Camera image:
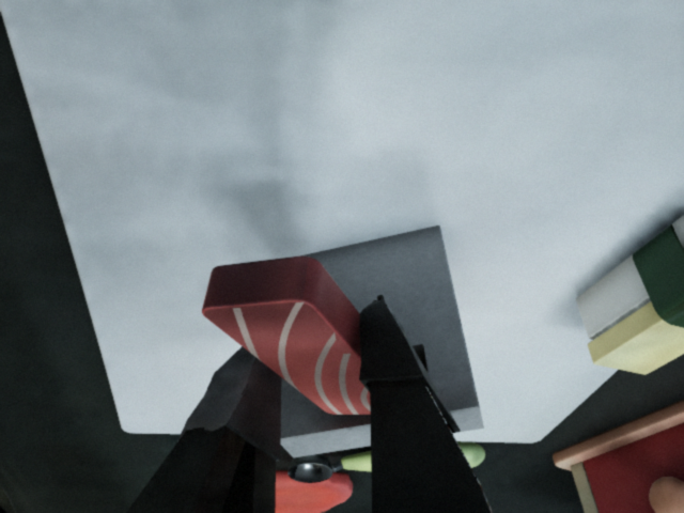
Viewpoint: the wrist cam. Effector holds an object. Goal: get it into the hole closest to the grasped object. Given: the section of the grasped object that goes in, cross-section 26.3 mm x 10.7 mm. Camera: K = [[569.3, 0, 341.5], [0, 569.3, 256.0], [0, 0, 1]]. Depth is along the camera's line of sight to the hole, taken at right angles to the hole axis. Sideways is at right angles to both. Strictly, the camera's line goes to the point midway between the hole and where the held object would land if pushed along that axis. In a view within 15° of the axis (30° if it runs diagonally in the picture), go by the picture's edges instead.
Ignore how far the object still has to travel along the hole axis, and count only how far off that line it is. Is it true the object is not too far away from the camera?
Yes

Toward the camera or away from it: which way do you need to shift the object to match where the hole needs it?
Away

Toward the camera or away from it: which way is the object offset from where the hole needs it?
Toward

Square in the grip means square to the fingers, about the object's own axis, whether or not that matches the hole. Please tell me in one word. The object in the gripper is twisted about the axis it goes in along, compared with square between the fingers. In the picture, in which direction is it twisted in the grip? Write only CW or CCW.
CW

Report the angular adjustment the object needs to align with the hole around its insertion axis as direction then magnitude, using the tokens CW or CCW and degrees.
CCW 11

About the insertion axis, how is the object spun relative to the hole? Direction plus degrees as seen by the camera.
CW 11°

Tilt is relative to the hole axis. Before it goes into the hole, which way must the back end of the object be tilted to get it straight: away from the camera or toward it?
The back end must be tilted 3° away from the camera.

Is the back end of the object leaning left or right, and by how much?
Left, 7°

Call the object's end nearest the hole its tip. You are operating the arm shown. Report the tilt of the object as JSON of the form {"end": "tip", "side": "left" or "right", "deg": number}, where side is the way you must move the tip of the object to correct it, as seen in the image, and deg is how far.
{"end": "tip", "side": "left", "deg": 7}

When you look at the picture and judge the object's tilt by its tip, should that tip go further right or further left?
The tip should go further left.

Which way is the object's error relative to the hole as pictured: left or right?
Left
